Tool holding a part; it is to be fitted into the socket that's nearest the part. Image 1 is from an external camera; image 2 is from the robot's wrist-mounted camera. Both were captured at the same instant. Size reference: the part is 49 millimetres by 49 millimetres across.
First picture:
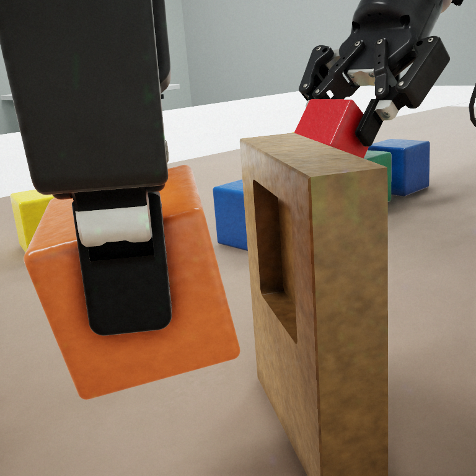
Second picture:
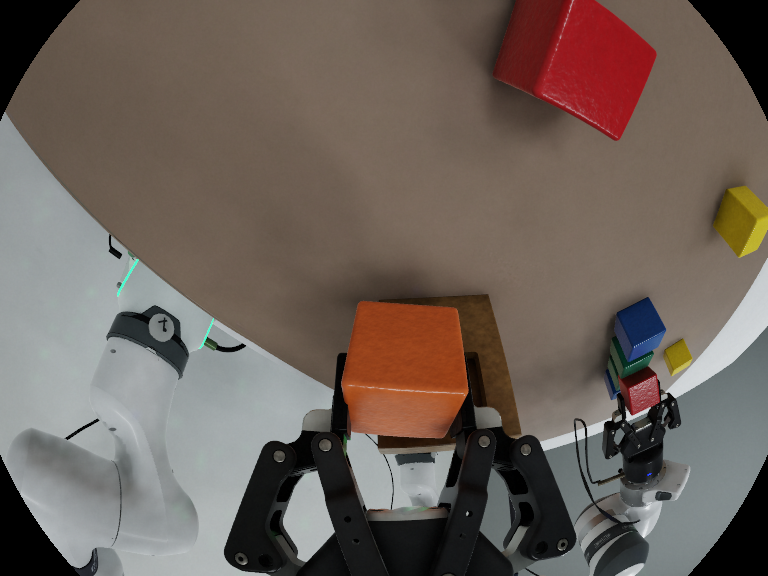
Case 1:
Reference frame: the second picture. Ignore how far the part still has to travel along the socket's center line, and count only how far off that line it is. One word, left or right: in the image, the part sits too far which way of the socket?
left
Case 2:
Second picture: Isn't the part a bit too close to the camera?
Yes
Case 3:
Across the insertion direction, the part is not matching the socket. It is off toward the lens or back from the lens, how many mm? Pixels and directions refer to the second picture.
Toward the lens, 21.2 mm.
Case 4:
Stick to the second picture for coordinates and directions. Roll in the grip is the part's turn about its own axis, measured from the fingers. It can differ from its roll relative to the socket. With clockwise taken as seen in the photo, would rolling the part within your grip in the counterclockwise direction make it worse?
No
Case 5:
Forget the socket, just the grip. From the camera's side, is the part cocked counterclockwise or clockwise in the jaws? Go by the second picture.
clockwise
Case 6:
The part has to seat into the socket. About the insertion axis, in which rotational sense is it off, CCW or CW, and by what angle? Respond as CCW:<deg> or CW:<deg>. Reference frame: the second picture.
CW:5
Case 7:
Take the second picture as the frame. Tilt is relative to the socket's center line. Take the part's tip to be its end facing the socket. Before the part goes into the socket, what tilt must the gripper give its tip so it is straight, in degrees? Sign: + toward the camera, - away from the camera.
-10°
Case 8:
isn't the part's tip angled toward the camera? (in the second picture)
yes
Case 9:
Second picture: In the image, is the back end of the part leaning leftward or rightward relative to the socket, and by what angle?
Rightward, 3°
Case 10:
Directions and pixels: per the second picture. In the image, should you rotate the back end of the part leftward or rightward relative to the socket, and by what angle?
Leftward, 3°
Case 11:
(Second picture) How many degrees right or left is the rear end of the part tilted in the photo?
3° right.
